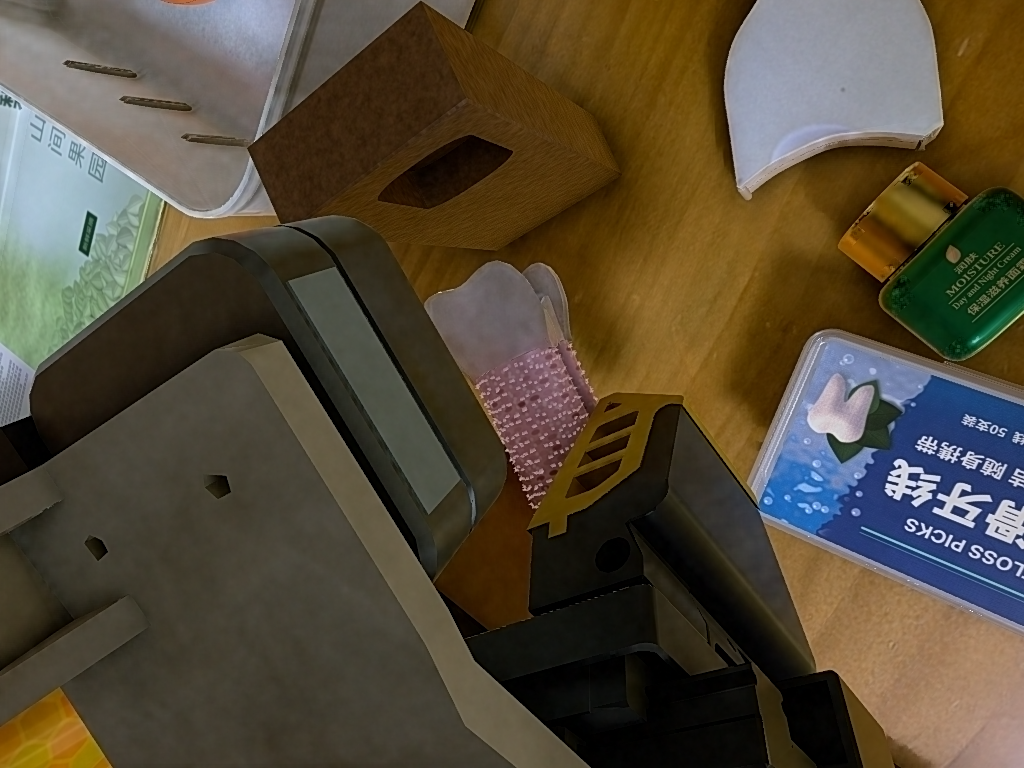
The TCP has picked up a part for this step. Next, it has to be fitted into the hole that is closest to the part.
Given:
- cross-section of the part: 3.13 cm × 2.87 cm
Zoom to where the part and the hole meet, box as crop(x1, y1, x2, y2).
crop(260, 60, 710, 510)
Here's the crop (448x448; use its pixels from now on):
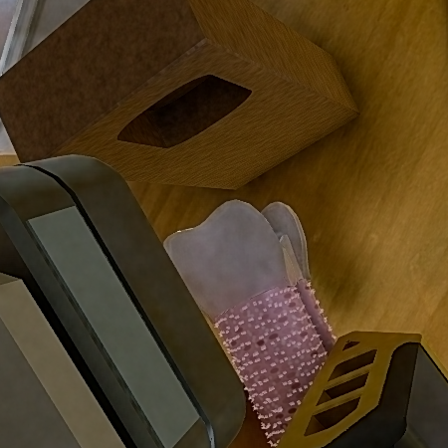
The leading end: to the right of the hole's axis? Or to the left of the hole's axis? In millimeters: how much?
2 mm left
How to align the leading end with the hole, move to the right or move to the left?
right
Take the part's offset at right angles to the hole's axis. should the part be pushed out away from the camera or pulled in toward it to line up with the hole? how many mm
pulled in toward the camera, 2 mm
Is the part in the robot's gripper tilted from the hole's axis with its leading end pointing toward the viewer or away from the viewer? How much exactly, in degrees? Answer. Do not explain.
0°
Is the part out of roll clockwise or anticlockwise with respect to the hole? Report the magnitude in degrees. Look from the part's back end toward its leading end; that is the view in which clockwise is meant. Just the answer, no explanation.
1° clockwise
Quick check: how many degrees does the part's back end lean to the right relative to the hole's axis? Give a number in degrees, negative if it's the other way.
0
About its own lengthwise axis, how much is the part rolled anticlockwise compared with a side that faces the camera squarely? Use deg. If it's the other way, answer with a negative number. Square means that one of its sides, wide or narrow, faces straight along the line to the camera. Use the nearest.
23
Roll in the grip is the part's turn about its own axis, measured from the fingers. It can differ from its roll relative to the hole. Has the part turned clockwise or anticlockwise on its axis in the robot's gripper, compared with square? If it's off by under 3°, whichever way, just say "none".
none
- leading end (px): [223, 218]
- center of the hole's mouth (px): [186, 114]
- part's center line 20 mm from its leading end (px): [256, 289]
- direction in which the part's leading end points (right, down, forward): [-0.42, -0.91, 0.05]
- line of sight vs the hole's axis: 69°
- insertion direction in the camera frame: [-0.42, -0.91, 0.06]
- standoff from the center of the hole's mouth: 27 mm
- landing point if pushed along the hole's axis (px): [178, 121]
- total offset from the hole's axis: 3 mm
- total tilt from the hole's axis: 1°
